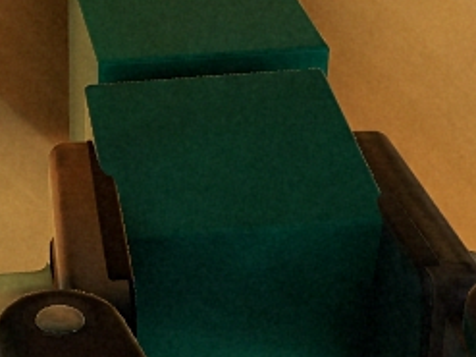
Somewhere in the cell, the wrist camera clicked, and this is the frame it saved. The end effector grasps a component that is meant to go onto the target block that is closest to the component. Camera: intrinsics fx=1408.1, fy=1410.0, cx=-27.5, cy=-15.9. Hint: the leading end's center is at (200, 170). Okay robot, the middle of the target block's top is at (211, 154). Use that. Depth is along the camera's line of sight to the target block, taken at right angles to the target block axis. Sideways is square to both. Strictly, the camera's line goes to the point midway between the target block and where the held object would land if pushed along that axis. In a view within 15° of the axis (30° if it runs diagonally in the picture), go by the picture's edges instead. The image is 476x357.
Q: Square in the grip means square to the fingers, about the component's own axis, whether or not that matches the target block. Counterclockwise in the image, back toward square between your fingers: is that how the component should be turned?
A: No
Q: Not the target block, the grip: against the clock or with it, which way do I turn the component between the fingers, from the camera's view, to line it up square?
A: with
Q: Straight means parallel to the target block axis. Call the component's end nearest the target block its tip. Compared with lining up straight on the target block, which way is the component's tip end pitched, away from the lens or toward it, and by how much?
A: Toward the lens, 3°
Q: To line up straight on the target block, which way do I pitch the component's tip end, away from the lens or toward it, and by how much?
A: Away from the lens, 3°
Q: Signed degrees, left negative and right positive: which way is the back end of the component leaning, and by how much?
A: -3°
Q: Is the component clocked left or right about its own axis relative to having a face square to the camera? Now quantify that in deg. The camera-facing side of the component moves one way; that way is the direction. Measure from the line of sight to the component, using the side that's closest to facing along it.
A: right, 15 degrees
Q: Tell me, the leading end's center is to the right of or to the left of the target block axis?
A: left
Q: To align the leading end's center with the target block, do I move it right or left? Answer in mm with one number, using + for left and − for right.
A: -2
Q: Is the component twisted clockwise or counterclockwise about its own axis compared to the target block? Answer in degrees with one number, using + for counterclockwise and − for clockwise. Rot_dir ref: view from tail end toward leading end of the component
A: 2
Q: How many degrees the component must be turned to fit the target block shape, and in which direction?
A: 2° clockwise
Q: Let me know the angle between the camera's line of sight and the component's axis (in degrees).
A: 39 degrees
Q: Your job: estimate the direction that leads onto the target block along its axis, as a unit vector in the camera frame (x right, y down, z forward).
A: [-0.07, -0.43, 0.90]
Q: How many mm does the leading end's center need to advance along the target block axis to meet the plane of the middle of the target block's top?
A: 4 mm
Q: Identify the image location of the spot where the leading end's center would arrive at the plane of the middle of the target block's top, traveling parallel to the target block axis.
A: (194, 155)
